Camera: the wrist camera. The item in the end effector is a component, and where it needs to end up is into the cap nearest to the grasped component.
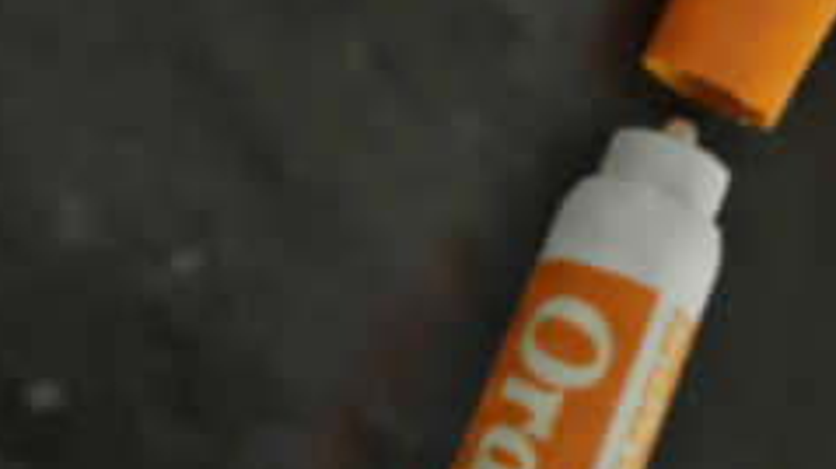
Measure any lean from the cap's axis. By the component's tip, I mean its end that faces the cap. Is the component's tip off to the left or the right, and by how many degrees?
The left, 5.5°

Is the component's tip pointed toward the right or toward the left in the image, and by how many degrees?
Toward the left, 5.5°

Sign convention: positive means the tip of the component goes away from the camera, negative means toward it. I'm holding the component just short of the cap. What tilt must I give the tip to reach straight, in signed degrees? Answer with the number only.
-12.4

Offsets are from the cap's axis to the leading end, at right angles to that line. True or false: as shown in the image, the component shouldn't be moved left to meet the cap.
True
